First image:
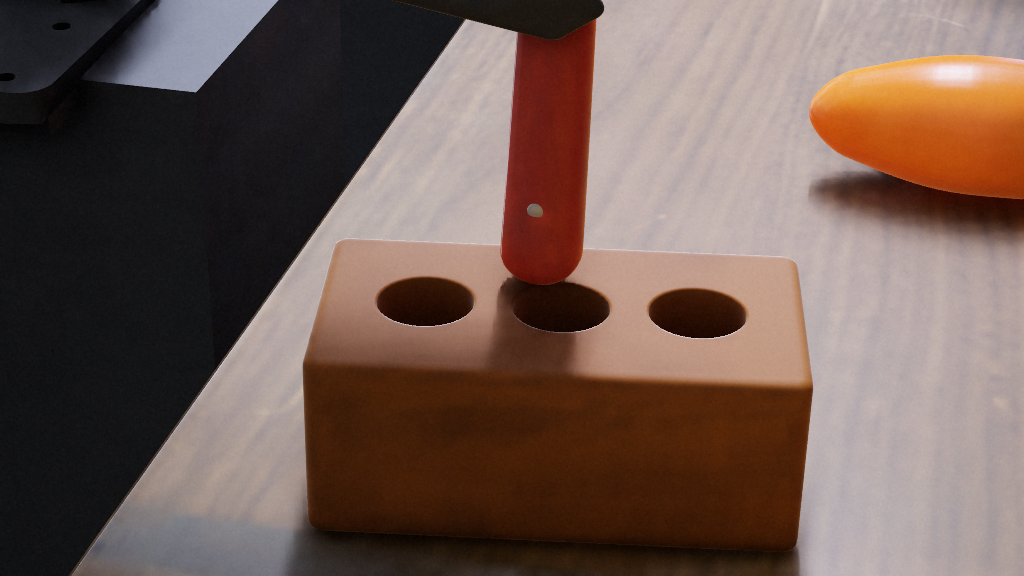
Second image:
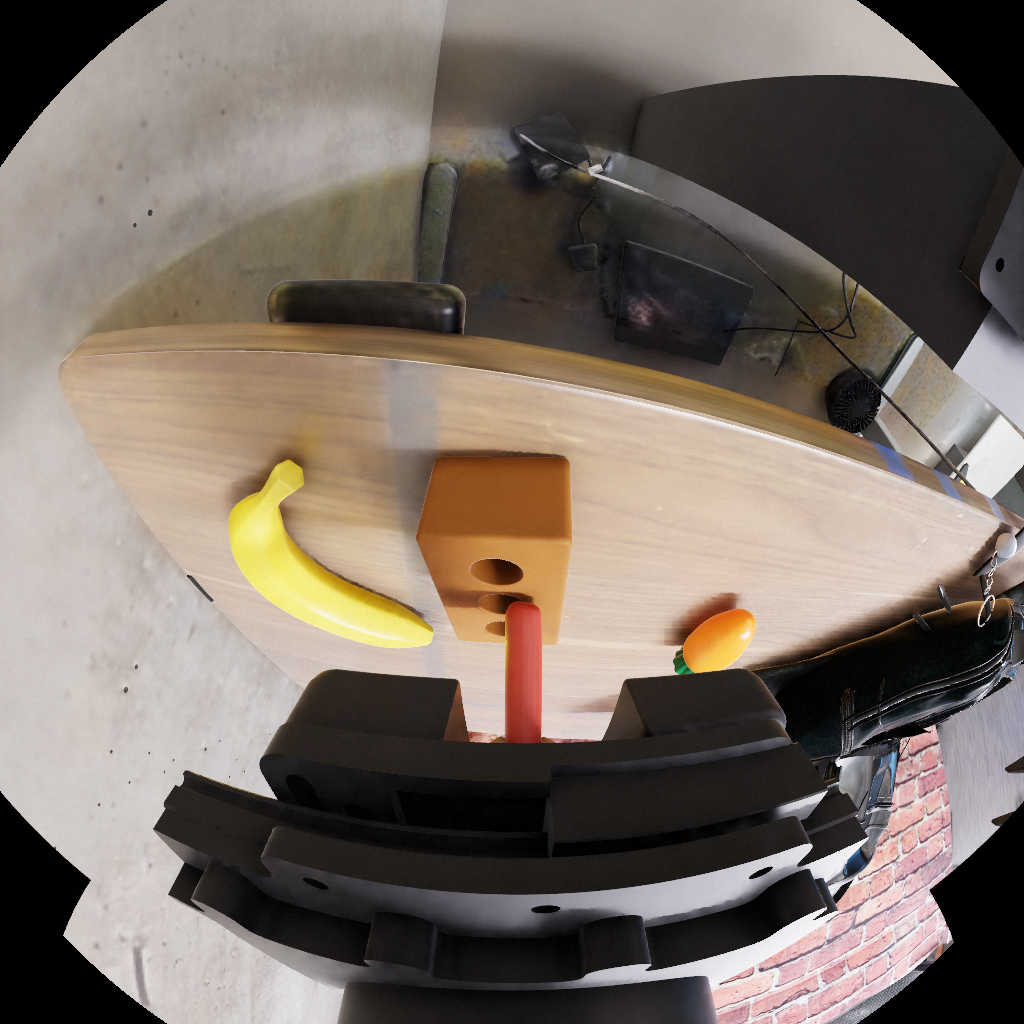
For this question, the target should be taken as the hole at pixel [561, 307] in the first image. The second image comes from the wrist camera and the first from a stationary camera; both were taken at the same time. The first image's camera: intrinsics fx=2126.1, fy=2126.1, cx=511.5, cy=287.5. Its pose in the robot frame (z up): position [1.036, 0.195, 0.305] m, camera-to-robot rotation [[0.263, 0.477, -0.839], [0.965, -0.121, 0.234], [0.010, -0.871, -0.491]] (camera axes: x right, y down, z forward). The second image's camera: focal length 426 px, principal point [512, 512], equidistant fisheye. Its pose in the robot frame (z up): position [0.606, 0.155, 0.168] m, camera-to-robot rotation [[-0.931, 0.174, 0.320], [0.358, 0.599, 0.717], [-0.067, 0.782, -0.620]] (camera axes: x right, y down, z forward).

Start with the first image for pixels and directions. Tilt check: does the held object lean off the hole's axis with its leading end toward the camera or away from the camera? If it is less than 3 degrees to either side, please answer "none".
none

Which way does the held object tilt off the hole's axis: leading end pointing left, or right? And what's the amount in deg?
left, 1.2 degrees

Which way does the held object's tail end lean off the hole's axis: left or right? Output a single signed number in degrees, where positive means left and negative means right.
-1.2

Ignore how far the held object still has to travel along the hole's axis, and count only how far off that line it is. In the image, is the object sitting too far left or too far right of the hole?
Left

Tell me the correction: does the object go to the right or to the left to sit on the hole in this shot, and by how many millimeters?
To the right, 4.5 millimeters

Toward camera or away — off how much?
9.9 mm away from the camera.

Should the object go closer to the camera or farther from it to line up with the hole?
Closer
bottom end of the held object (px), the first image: [540, 275]
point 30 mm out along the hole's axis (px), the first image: [564, 175]
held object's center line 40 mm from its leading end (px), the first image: [547, 102]
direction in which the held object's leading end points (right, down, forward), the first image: [-0.03, 0.86, 0.51]
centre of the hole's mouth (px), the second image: [501, 604]
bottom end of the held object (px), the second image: [523, 604]
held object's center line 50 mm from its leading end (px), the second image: [512, 723]
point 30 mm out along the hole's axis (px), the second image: [495, 671]
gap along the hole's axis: 1.7 mm
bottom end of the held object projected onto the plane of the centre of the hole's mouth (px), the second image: [523, 600]
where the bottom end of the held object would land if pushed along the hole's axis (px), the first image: [539, 283]
